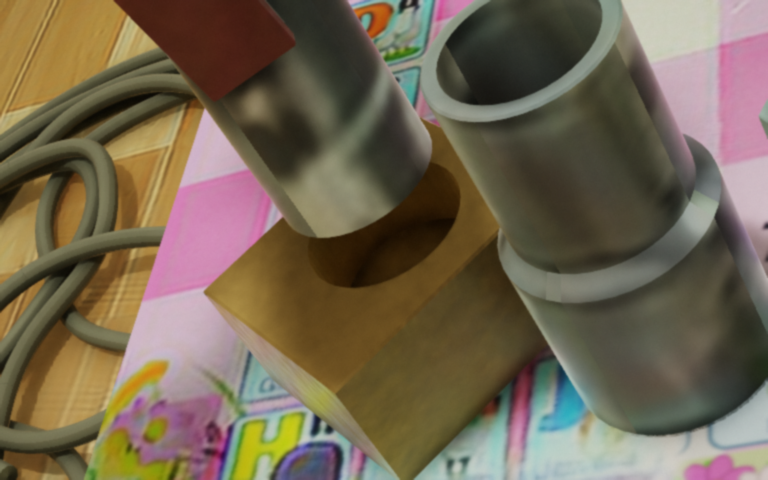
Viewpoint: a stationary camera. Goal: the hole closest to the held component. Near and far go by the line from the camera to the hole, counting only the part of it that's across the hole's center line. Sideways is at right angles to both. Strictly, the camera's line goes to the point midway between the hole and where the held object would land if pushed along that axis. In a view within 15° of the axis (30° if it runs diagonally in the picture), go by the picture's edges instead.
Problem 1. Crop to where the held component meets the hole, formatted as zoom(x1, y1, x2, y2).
zoom(240, 0, 570, 330)
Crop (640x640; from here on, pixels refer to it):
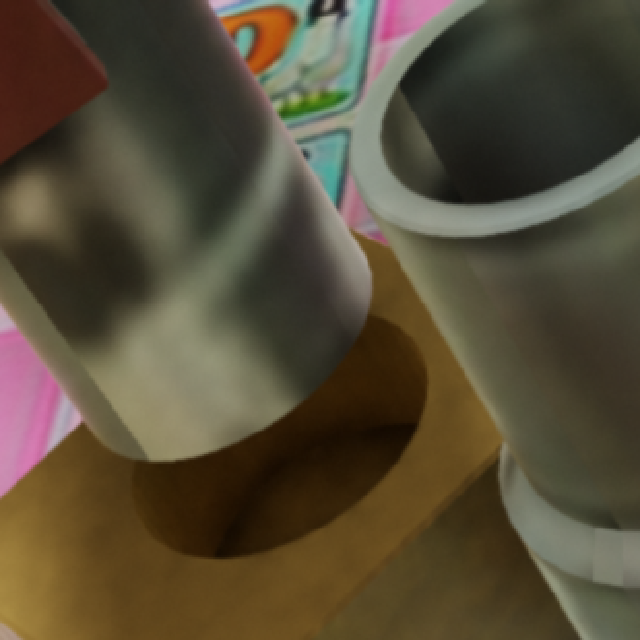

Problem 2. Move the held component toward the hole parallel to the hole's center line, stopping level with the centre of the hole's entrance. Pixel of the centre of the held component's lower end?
[273, 412]

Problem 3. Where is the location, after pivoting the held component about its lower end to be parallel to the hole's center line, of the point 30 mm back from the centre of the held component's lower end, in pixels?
[98, 144]

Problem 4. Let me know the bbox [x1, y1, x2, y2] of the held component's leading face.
[85, 227, 371, 460]

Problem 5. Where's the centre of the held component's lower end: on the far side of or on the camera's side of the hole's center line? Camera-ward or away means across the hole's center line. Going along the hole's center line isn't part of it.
Far side

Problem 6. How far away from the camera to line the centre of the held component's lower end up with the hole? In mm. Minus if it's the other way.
-3.3

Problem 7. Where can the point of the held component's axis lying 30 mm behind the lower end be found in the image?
[93, 141]

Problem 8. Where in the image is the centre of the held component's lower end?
[226, 340]

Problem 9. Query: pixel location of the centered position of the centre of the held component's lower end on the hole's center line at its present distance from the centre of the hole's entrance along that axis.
[230, 359]

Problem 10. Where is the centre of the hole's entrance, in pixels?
[277, 431]

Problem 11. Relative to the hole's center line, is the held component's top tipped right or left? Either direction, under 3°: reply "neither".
neither

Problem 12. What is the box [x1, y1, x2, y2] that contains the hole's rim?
[131, 312, 427, 557]

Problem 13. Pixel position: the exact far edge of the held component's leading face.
[178, 267]

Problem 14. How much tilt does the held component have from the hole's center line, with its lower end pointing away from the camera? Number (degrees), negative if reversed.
-2

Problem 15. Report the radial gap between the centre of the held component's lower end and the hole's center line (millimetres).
3.4 mm
